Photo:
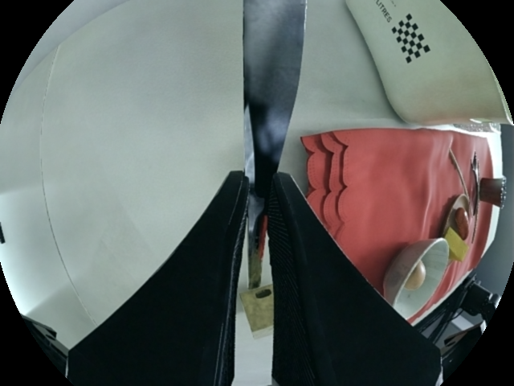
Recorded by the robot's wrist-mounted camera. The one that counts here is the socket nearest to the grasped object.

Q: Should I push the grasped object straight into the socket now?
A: No. Swing the grasped object's back end 2.9° left and 7.4° to the far side, pivoting on its leading end. Shift the grasped object 7.8 mm right and 4.2 mm to the near side. Then slide it straight in.
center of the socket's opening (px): [263, 293]
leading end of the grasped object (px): [254, 287]
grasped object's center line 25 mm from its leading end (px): [254, 277]
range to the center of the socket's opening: 16.7 cm
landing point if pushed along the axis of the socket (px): [254, 289]
